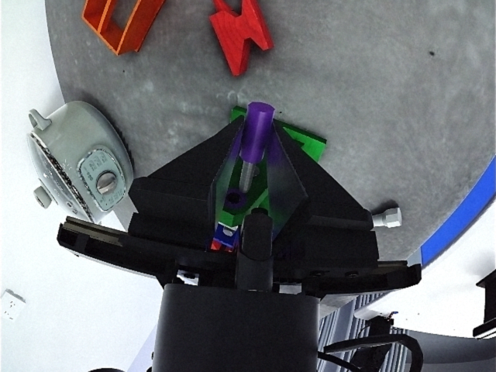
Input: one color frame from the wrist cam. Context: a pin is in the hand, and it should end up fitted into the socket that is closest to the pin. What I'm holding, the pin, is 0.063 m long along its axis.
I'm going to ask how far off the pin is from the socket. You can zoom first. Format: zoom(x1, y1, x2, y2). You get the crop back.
zoom(190, 130, 290, 230)
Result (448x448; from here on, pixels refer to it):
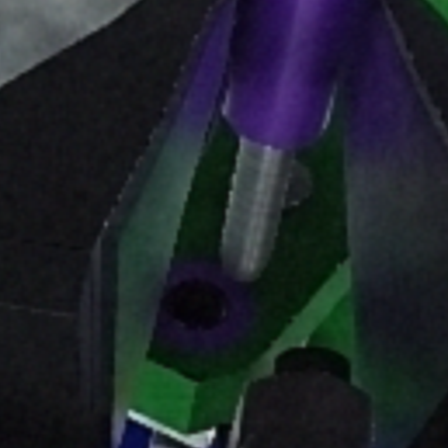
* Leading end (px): (241, 270)
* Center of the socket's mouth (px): (197, 304)
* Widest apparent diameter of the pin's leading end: 42 px
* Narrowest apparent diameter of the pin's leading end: 28 px
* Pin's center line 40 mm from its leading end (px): (288, 52)
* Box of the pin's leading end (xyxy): [220, 256, 262, 285]
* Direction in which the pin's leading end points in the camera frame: [-0.17, 0.74, 0.66]
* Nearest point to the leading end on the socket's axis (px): (199, 296)
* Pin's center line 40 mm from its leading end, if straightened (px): (285, 65)
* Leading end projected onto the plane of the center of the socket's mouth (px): (240, 278)

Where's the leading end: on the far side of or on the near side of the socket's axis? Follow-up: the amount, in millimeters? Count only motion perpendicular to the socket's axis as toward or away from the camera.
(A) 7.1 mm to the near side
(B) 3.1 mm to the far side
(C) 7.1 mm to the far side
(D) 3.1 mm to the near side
C

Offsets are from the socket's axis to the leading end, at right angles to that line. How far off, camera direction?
7.1 mm too far from the camera.

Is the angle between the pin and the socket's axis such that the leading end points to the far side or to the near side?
Near side

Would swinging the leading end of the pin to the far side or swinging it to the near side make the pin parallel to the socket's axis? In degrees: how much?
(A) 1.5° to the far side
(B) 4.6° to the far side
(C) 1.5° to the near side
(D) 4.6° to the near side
B
